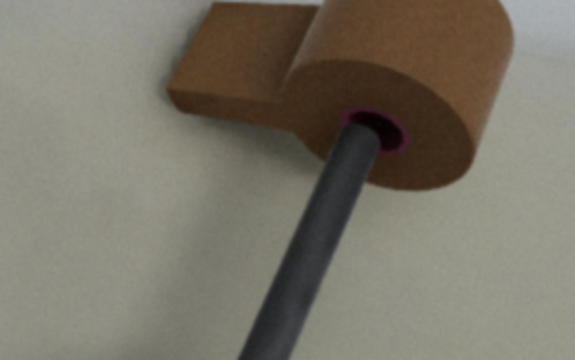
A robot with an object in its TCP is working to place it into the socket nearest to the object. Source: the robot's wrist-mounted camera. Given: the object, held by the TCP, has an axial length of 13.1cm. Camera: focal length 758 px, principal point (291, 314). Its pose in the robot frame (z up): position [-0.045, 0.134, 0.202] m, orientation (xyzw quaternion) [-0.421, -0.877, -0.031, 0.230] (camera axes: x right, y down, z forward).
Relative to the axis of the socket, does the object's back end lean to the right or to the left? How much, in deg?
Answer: 0.1 deg left

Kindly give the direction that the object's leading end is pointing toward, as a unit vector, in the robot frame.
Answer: [-0.97, -0.22, 0.04]

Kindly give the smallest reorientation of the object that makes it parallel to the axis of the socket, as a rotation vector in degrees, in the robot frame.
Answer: [0, -2, -1]

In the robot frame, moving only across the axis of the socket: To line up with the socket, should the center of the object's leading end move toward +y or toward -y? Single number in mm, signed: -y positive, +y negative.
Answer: -2

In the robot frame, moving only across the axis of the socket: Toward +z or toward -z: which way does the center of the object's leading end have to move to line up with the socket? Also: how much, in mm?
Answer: 1 mm +z

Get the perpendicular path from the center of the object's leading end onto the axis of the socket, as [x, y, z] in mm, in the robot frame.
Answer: [-0.5, 2.4, 1.2]

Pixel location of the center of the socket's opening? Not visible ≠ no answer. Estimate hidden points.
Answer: (374, 131)

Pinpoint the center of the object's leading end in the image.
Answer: (361, 134)

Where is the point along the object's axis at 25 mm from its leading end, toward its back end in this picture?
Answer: (324, 218)

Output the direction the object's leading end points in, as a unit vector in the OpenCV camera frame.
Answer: [0.38, -0.88, 0.28]

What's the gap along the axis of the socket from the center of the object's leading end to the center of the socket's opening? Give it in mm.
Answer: 2 mm

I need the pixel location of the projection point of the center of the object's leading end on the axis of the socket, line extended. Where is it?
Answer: (371, 137)

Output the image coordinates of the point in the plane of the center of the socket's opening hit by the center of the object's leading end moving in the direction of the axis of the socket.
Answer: (364, 128)
